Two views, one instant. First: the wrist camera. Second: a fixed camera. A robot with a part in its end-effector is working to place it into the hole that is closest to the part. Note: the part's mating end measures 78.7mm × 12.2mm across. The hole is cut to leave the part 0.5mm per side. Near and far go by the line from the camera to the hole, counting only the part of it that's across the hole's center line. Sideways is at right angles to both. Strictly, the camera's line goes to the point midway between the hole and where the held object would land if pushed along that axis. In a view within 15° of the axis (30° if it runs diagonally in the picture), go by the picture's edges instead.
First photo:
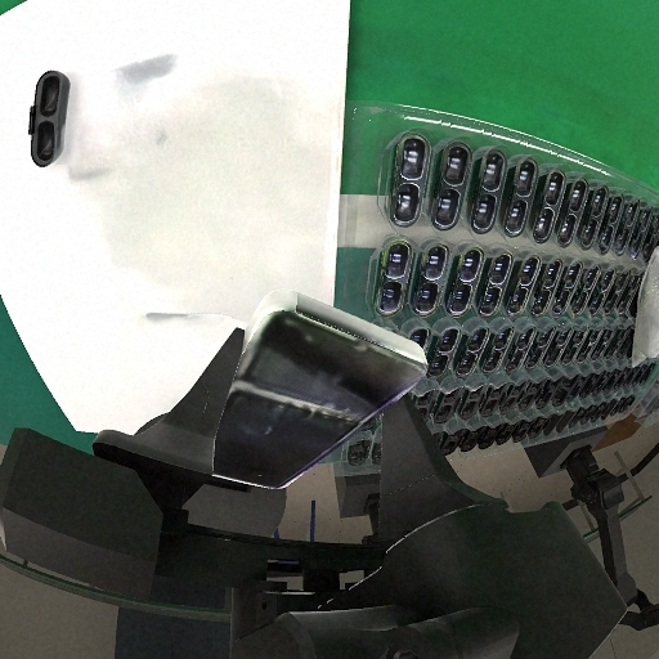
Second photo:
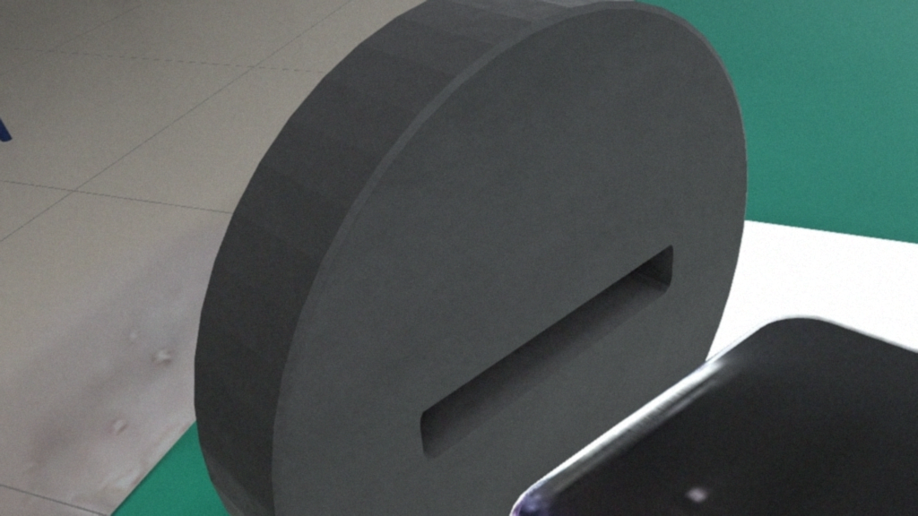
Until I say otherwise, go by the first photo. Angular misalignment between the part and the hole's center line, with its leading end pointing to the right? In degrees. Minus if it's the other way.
-5

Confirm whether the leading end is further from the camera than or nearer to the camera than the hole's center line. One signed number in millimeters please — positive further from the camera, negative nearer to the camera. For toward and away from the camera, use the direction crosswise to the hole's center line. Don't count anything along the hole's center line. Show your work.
The first photo: leading end at (233, 474), hole at (206, 477)
The second photo: leading end at (652, 421), hole at (561, 343)
Let g be the gap along the axis, d the offset away from the first photo's camera, and s the offset to the right in the first photo
s ≈ 18.2 mm
In the first photo it looks 10.6 mm out along the axis: 0.47 g + 0.88 d - 0.06 s = 10.6
In the second photo it looks 20.3 mm out along the axis: 0.85 g + 0.27 d - 0.46 s = 20.3
Solving: g = 35.5 mm, d = -5.7 mm
Answer: -5.7

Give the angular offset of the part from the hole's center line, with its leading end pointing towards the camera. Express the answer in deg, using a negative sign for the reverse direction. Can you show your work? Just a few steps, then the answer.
Leading end at (233, 474)
50 mm back along its center line: (256, 449)
If it were straight, that would be at (252, 439)
The difference has a component of 6.5 px nearer to the camera
At about 1.24 px/mm, that's 6.5 / 1.24 = 5.2 mm
Its rear end leans asin(5.2 / 50) = 6° that way, so its leading end points further from the camera
Answer: -6

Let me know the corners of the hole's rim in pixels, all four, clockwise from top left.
(161, 459), (251, 479), (251, 493), (158, 472)

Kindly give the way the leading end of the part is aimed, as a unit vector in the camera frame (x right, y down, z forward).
[-0.50, 0.64, 0.58]

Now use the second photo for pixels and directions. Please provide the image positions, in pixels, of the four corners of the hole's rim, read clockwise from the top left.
(418, 415), (674, 242), (671, 288), (425, 465)

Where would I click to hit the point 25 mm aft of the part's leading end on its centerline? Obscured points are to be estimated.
(777, 486)

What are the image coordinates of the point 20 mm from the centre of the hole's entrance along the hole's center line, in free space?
(636, 384)

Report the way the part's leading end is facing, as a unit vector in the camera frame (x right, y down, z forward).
[-0.62, -0.27, 0.74]

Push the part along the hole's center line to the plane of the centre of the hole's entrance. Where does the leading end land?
(507, 339)

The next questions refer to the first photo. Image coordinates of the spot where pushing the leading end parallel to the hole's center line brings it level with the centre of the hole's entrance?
(223, 492)
